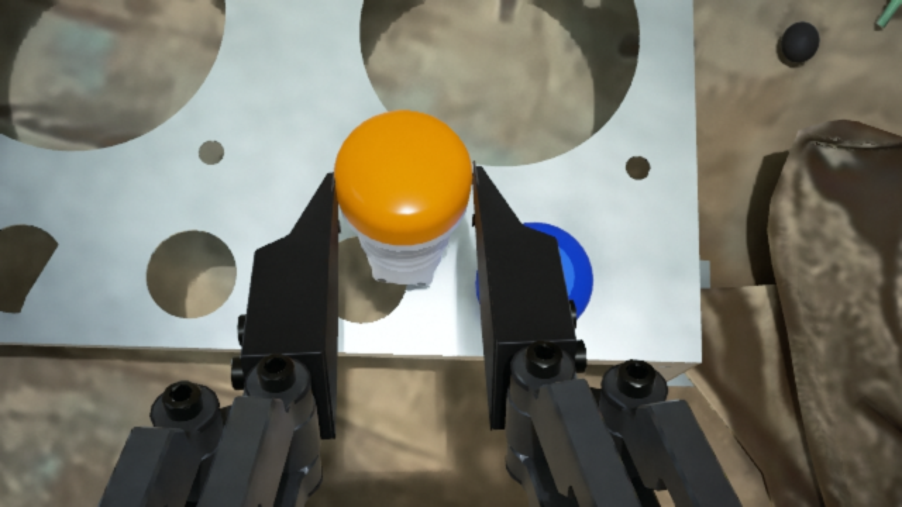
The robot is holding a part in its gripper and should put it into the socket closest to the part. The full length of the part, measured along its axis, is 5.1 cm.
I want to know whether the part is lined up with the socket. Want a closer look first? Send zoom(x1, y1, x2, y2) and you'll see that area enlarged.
zoom(230, 120, 520, 410)
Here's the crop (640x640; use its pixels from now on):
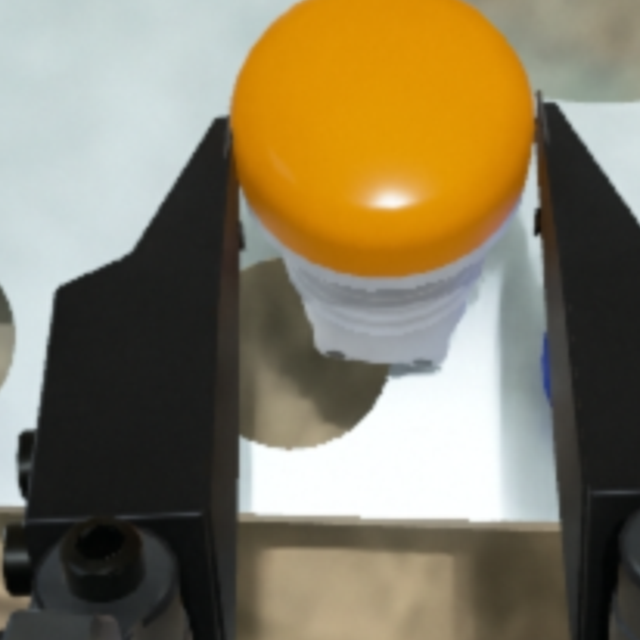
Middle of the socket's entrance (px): (292, 352)
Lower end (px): (385, 318)
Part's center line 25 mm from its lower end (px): (384, 217)
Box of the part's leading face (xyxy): [315, 265, 454, 373]
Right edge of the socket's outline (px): (391, 352)
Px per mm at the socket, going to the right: 9.2
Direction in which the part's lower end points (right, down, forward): [-0.04, 0.40, 0.91]
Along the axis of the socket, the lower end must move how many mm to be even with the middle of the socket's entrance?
Unclear from nearly end-on: about 0 to 10 mm. A side view would settle it.
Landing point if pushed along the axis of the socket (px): (385, 324)
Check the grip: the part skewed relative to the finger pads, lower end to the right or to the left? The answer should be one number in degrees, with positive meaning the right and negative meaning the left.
0
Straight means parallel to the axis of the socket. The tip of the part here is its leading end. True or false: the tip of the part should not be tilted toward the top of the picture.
False
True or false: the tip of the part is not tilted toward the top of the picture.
True
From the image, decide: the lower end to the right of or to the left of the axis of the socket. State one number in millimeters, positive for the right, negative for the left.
+10.1
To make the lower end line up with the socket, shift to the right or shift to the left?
Left
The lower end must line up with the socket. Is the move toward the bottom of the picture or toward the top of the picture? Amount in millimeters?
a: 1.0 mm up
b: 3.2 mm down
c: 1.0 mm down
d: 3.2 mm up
b
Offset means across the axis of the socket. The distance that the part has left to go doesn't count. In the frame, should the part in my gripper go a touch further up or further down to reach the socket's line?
down
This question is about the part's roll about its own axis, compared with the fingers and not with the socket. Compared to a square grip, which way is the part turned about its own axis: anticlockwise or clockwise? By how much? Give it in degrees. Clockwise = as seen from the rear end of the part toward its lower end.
8° clockwise
